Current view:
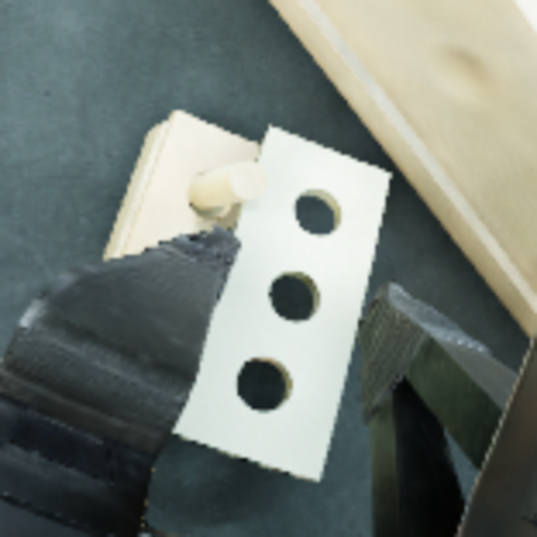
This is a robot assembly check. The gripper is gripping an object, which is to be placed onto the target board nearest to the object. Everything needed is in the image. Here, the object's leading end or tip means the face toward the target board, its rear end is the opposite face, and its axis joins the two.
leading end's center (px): (286, 299)
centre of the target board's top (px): (185, 274)
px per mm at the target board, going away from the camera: 4.2
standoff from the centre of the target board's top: 21.1 mm
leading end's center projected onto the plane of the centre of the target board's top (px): (245, 295)
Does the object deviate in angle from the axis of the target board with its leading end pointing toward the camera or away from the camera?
away
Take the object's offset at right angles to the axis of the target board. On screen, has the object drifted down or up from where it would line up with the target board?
Down
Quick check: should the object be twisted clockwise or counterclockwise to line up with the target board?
counterclockwise
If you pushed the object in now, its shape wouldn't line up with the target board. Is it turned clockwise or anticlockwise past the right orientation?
It's turned clockwise past it.
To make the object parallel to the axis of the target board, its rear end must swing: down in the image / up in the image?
down
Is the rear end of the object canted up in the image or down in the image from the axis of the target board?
up
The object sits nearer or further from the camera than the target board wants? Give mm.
Further, 15.3 mm.
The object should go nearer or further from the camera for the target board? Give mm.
Nearer, 15.3 mm.
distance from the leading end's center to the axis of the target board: 15.7 mm
